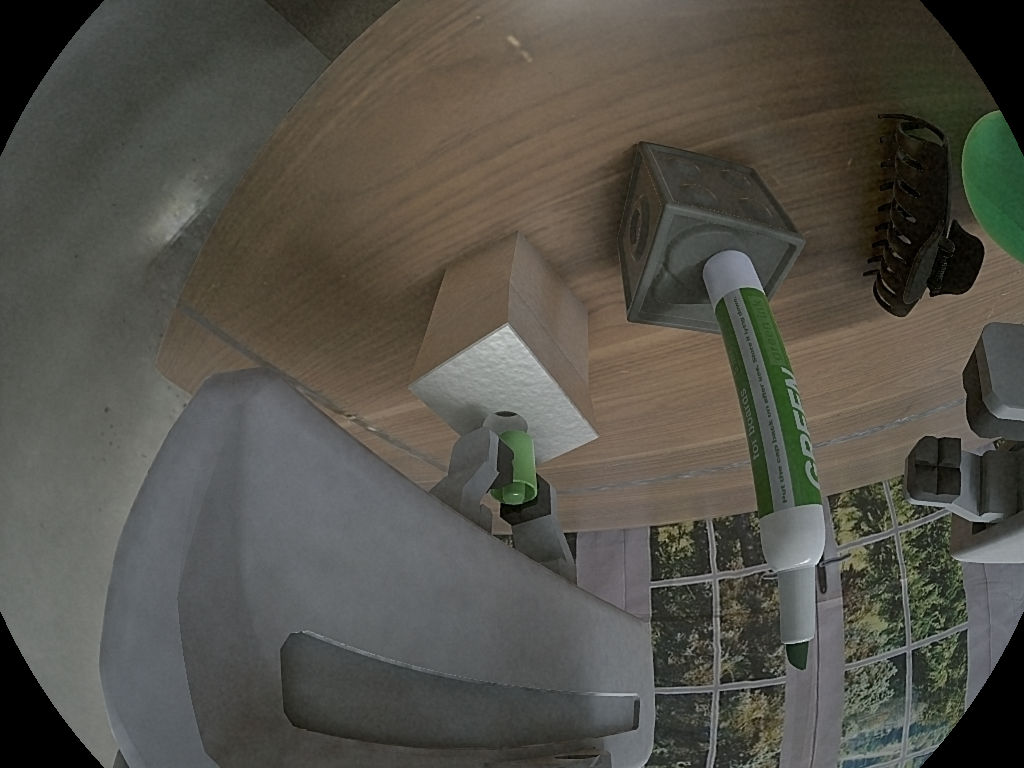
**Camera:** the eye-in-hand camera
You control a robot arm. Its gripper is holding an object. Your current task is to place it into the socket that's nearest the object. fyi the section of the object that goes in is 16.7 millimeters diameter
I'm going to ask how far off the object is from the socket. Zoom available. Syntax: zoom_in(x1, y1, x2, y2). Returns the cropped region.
zoom_in(440, 390, 580, 530)
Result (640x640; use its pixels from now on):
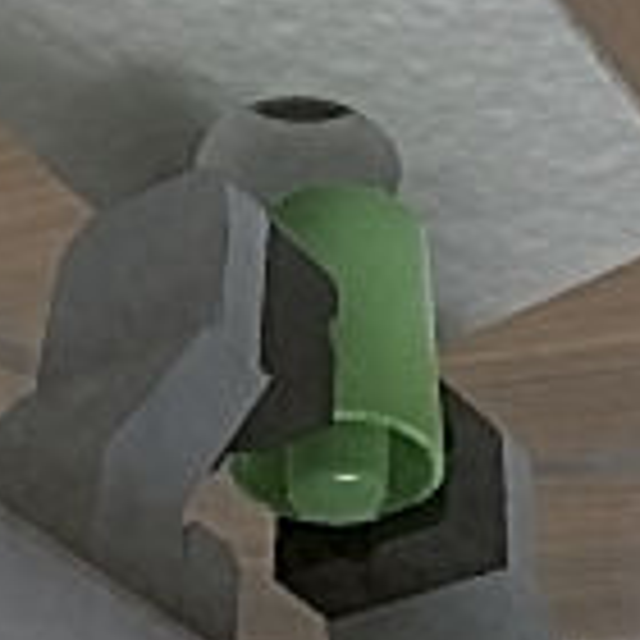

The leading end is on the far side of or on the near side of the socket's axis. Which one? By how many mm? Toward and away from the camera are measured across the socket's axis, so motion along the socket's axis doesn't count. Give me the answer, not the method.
Far side, 4.5 mm

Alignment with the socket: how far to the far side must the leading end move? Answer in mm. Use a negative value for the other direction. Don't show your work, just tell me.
-4.5

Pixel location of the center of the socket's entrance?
(298, 172)

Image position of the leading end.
(338, 239)

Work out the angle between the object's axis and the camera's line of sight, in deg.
51 degrees

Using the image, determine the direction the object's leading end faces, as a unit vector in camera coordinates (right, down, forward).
[0.01, -0.67, 0.74]

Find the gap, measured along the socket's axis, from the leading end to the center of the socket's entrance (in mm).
3.8 mm

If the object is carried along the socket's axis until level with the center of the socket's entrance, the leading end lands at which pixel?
(338, 208)
